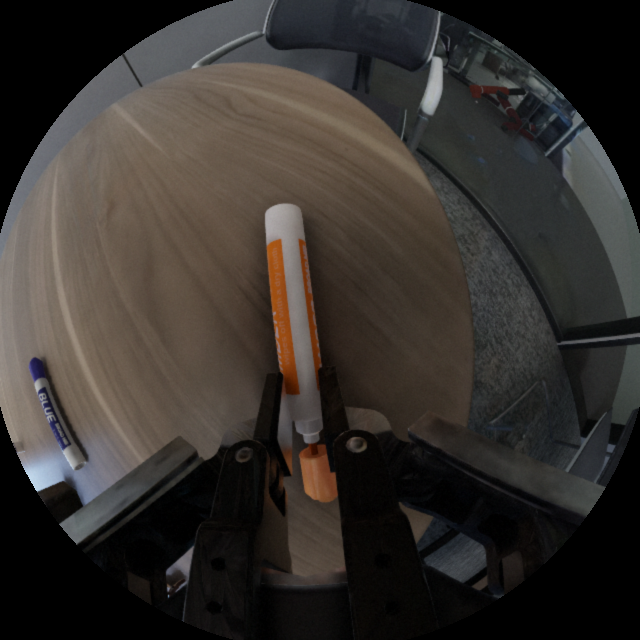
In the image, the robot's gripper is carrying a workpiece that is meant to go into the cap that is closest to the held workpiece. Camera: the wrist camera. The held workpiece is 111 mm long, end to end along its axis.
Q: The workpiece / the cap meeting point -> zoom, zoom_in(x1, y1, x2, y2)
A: zoom_in(260, 390, 360, 490)
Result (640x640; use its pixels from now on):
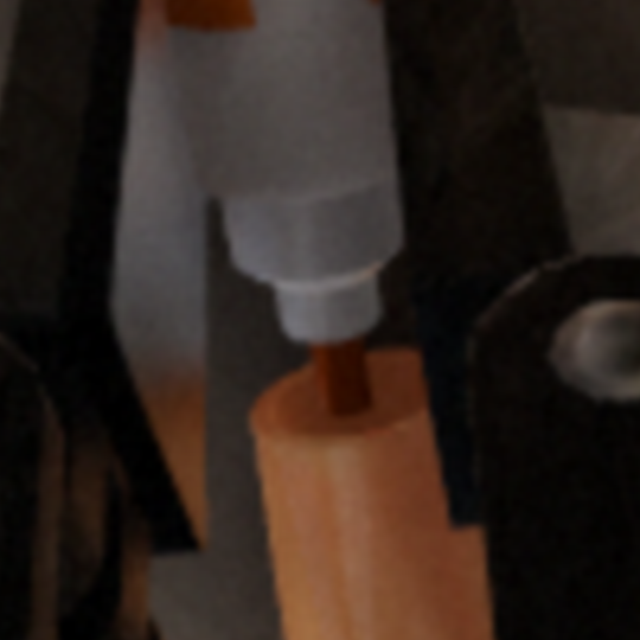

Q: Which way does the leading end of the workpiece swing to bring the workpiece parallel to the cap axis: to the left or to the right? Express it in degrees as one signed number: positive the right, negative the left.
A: +4

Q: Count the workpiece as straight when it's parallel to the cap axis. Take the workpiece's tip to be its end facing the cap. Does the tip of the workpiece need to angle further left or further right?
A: Further right

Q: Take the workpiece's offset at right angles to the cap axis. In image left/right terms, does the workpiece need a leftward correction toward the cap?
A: No

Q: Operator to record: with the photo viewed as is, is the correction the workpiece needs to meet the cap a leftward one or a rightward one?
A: Rightward
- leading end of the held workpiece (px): x=345, y=405
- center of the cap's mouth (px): x=356, y=393
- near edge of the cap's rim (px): x=365, y=430
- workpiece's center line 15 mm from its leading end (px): x=314, y=218
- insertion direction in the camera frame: [0.20, 0.97, -0.12]

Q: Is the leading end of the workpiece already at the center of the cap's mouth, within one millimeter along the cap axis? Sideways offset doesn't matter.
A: yes
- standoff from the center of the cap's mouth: 1 mm
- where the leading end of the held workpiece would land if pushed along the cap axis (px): x=347, y=412
